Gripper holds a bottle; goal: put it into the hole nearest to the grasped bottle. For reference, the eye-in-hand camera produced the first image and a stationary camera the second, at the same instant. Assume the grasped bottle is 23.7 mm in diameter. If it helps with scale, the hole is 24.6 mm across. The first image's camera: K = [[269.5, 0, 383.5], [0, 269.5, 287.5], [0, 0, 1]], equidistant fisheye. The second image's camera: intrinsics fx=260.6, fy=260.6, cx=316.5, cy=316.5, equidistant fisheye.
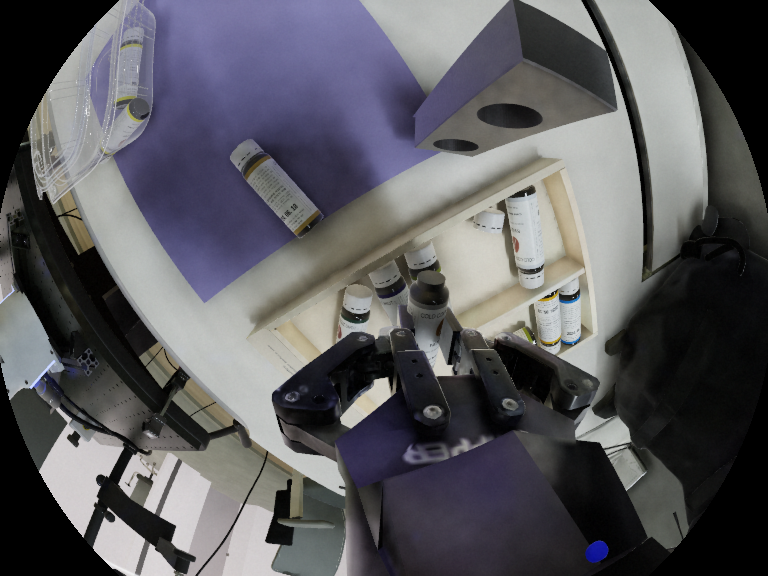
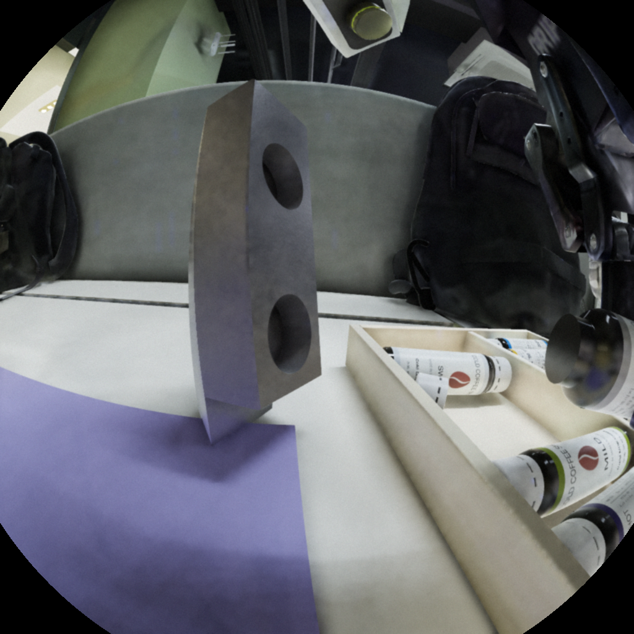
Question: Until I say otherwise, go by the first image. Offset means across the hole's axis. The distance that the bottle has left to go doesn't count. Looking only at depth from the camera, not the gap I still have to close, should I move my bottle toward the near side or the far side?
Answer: Toward the near side.
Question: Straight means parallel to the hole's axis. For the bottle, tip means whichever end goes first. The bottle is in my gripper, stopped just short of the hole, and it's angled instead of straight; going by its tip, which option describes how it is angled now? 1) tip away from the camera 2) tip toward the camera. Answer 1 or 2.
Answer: 2
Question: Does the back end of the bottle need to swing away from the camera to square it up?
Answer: No
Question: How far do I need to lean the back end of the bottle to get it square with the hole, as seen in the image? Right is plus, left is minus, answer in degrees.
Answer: 3°
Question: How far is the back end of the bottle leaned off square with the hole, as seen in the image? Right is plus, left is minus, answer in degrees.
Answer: -3°
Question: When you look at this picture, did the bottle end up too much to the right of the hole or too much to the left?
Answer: left
